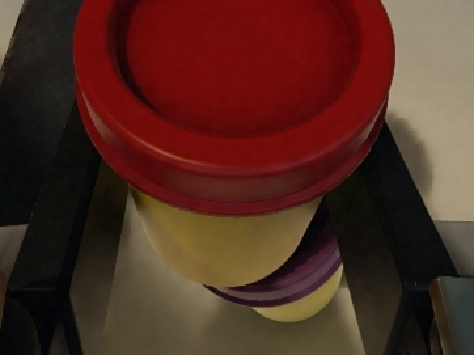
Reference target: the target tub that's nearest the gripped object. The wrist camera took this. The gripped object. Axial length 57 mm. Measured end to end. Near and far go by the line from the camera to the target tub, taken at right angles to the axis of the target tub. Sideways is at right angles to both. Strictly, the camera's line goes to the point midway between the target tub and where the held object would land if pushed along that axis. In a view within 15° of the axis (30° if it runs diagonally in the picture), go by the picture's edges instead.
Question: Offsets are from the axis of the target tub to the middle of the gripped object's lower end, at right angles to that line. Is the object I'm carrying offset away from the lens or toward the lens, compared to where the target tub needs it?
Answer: It's offset toward the lens.
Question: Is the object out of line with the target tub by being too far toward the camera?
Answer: Yes
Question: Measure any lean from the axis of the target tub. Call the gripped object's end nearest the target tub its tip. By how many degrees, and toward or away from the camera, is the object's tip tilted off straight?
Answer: 7 degrees, away from the camera.
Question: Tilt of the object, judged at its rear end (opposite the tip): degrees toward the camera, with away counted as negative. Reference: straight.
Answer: 7°
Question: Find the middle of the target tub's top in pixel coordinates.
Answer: (256, 182)
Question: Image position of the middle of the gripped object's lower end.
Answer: (225, 191)
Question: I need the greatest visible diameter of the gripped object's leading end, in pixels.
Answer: 174
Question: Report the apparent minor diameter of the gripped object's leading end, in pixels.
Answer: 169
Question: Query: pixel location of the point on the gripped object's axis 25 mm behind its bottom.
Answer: (228, 135)
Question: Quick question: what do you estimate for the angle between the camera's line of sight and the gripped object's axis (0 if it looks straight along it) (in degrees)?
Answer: 22
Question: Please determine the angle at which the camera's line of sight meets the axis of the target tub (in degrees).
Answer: 25
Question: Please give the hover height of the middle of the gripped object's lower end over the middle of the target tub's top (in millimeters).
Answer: 16.0
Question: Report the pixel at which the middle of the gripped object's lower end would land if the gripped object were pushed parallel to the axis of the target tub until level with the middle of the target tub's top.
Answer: (240, 219)
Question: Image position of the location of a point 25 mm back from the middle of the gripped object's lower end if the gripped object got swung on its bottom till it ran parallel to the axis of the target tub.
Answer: (195, 134)
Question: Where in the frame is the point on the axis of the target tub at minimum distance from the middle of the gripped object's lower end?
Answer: (244, 151)
